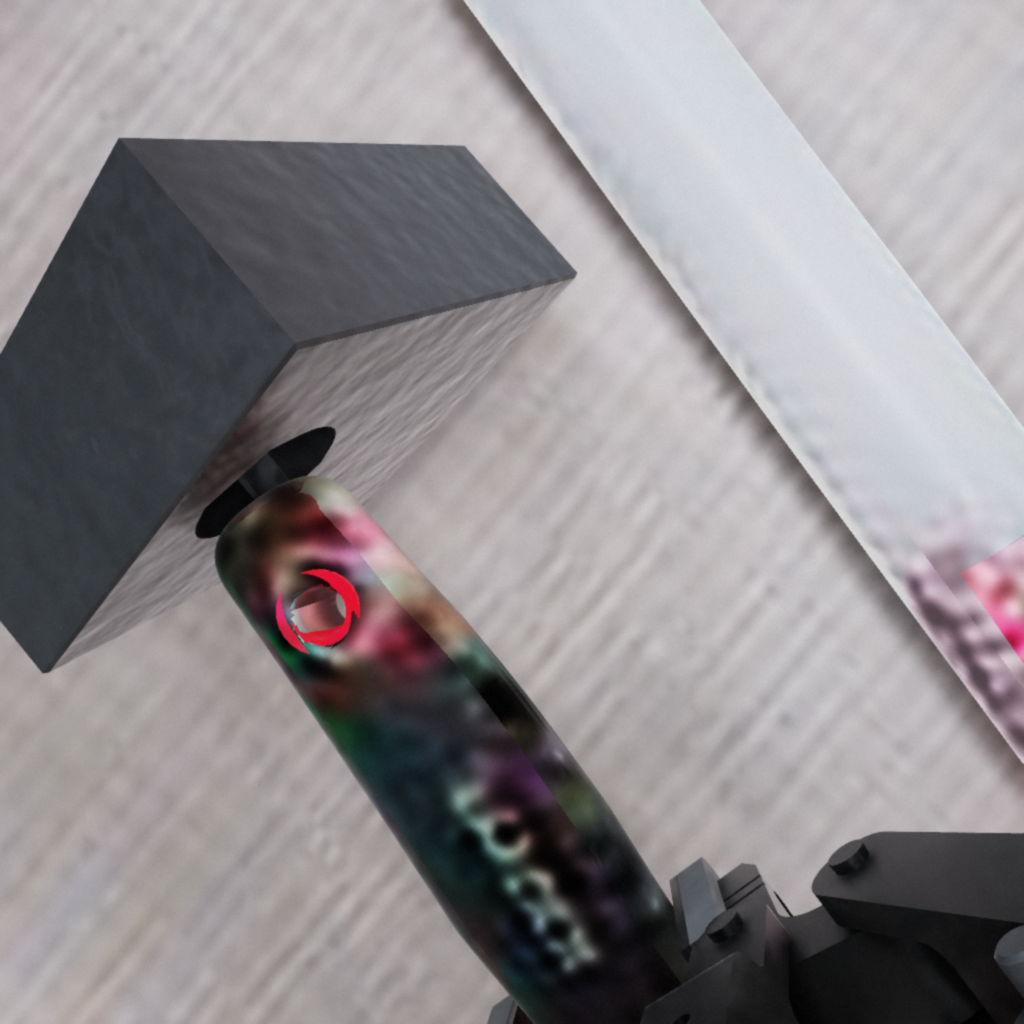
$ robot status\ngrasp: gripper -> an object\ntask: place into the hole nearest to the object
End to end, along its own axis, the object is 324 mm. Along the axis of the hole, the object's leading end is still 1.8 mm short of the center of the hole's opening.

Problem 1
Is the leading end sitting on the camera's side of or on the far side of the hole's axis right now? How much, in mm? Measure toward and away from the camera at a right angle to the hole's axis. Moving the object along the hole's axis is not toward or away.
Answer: Camera's side, 0.5 mm
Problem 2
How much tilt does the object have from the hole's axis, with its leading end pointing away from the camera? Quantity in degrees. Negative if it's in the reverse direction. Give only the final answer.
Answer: -3
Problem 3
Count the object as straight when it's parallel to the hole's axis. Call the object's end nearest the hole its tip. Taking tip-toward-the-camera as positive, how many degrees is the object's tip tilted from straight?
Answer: 3 degrees
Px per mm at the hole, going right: 6.1
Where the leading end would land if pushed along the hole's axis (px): (249, 496)
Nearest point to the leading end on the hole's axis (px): (274, 491)
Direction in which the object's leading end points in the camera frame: [-0.64, -0.77, 0.02]
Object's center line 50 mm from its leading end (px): (449, 736)
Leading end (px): (256, 504)
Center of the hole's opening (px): (267, 483)
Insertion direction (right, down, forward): [-0.65, -0.75, 0.07]
